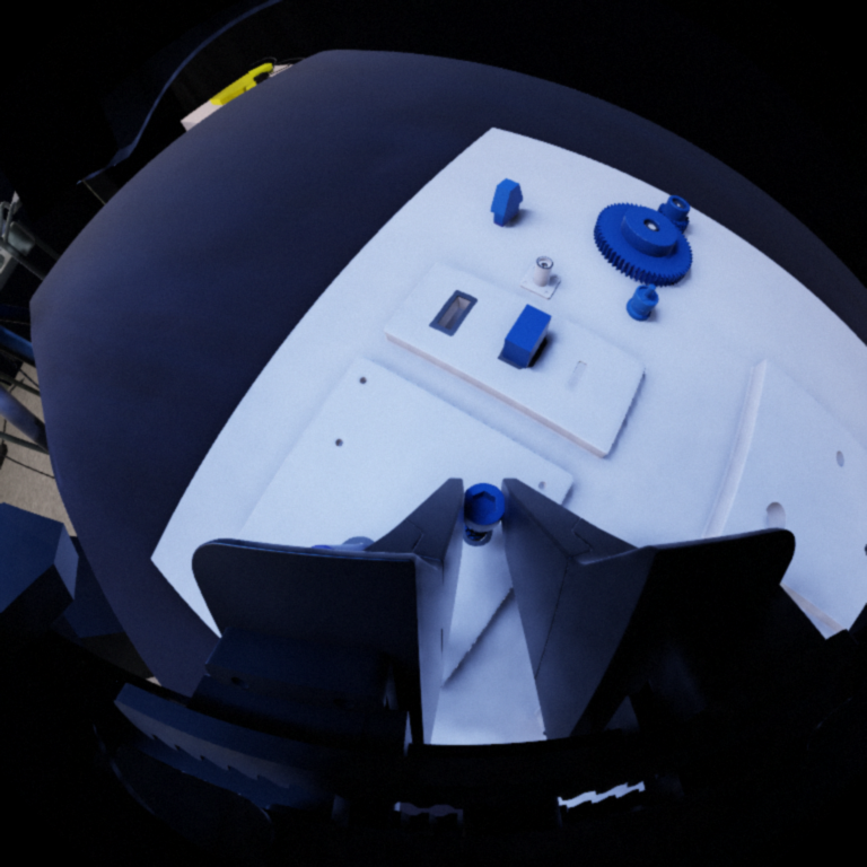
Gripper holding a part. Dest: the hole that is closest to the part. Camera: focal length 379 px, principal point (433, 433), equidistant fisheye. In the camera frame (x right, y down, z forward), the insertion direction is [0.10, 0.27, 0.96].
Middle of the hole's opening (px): (476, 530)
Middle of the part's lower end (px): (476, 528)
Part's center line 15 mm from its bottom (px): (479, 516)
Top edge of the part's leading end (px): (476, 517)
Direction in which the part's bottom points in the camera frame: [0.03, 0.48, 0.88]
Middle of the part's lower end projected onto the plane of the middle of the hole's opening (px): (475, 529)
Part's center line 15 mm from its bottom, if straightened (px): (476, 527)
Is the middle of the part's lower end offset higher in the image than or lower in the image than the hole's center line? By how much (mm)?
0.1 mm higher
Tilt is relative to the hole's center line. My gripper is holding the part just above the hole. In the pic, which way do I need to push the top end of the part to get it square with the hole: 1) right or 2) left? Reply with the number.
2
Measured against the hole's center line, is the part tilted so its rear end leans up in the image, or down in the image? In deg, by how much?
13° up
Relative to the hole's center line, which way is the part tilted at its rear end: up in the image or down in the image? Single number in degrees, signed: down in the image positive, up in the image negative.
-13
